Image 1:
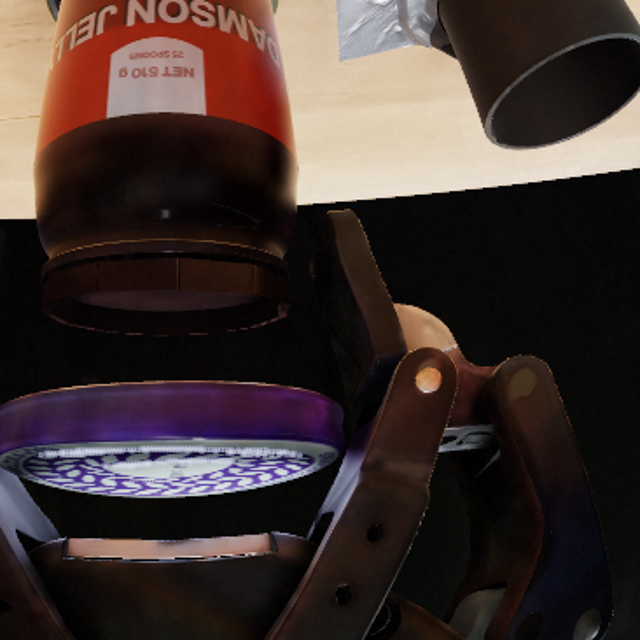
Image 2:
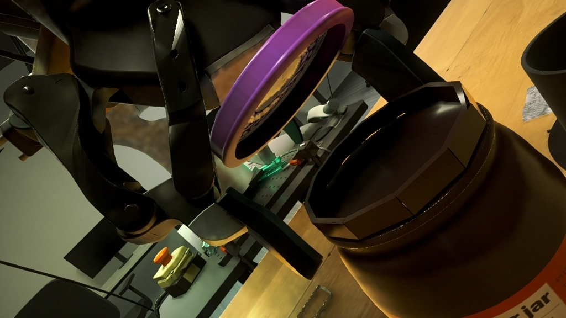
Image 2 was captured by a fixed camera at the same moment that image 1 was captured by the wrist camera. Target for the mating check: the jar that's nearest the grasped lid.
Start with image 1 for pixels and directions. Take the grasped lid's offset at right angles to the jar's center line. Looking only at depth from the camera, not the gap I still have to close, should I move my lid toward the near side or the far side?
Toward the far side.
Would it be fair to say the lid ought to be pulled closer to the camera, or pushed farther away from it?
pushed
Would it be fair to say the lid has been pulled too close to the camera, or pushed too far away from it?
pulled
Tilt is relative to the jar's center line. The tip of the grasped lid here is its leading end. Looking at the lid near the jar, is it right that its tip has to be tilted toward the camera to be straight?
Yes
